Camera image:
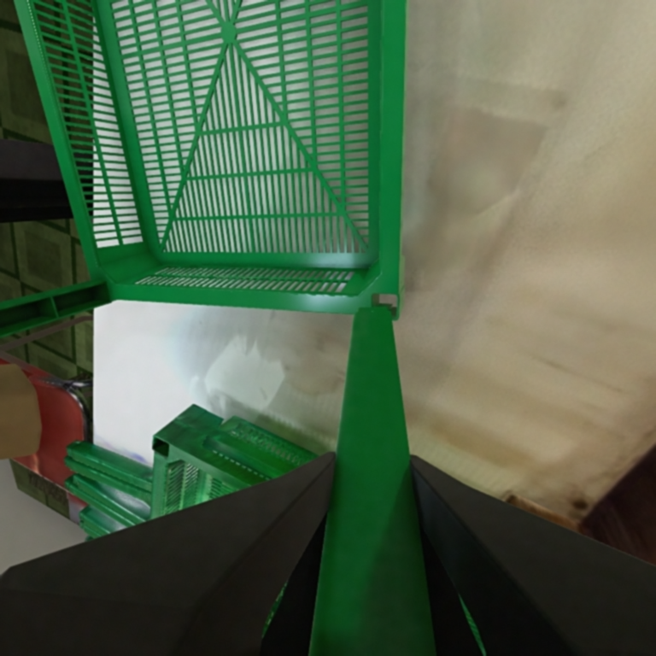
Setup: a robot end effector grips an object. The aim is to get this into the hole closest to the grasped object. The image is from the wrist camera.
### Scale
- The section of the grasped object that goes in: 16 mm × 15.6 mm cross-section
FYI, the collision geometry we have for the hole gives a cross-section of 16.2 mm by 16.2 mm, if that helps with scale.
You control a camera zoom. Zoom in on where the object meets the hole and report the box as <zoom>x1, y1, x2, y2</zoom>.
<zoom>300, 260, 430, 390</zoom>
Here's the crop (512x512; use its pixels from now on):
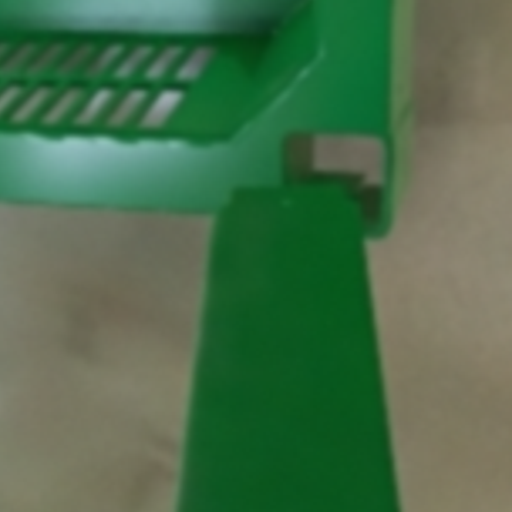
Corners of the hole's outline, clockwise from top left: (283, 132), (384, 136), (381, 232), (283, 226)
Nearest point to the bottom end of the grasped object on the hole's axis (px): (287, 253)
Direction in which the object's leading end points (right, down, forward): [0.11, -0.40, 0.91]
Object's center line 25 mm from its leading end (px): (285, 314)
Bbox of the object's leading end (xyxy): [227, 183, 342, 288]

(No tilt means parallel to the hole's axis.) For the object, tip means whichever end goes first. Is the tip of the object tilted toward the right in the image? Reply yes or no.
no

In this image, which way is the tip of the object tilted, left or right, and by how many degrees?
Left, 12 degrees
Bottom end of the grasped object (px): (285, 237)

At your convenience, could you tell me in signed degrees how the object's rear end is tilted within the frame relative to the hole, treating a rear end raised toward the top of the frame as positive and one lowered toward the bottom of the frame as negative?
-3°

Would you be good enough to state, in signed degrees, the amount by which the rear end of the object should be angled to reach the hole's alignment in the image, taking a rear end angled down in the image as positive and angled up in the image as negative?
-3°
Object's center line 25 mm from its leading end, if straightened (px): (243, 301)
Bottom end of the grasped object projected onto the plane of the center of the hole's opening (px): (331, 168)

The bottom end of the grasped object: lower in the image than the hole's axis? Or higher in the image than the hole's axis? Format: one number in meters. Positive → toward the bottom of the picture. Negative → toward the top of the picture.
-0.0024

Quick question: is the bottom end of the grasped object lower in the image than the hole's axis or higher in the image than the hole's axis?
Higher
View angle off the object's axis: 22°
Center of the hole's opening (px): (332, 182)
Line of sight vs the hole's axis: 19°
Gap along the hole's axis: 0.0353 m
